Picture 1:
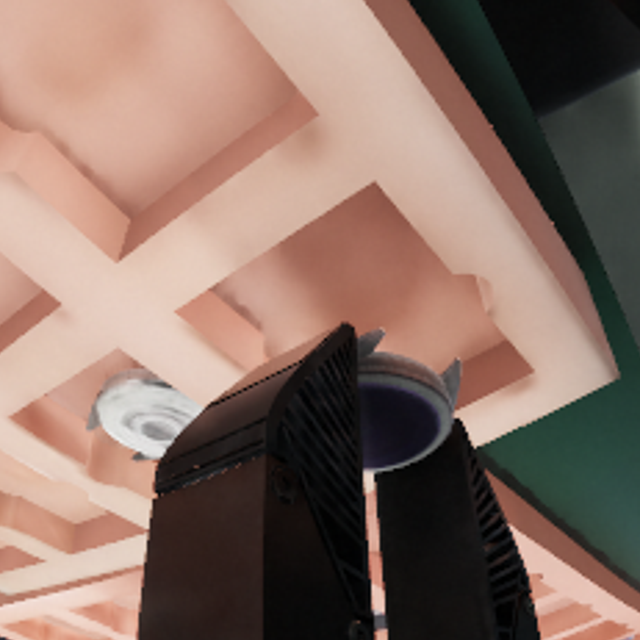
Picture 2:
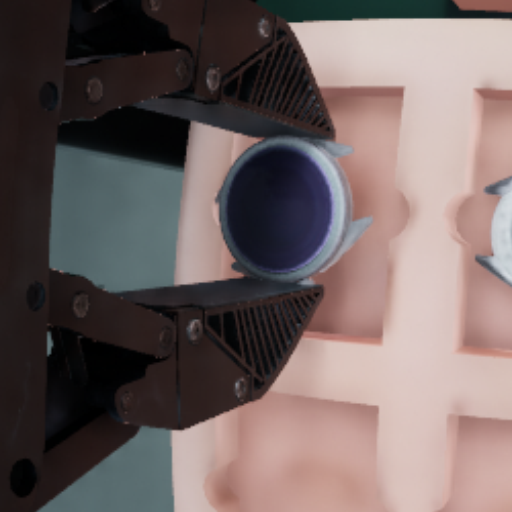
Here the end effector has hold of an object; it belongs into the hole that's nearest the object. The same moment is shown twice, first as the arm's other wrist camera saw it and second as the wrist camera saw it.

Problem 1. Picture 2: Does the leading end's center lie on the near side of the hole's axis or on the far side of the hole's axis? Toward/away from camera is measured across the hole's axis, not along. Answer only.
Near side
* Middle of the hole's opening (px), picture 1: (367, 346)
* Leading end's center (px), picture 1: (361, 397)
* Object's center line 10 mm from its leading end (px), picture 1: (363, 431)
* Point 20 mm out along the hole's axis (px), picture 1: (373, 411)
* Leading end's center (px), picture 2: (293, 210)
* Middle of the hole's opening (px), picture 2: (304, 211)
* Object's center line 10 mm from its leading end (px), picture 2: (277, 209)
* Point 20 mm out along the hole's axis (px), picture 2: (275, 208)
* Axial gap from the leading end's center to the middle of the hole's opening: 14.3 mm
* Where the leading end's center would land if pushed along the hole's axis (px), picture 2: (313, 212)
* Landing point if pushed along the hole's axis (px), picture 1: (357, 351)

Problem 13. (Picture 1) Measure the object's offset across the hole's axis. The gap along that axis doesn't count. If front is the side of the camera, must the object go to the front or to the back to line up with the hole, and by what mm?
To the front, 1.7 mm.

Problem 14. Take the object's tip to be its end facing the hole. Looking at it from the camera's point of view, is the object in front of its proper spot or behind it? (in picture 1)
behind
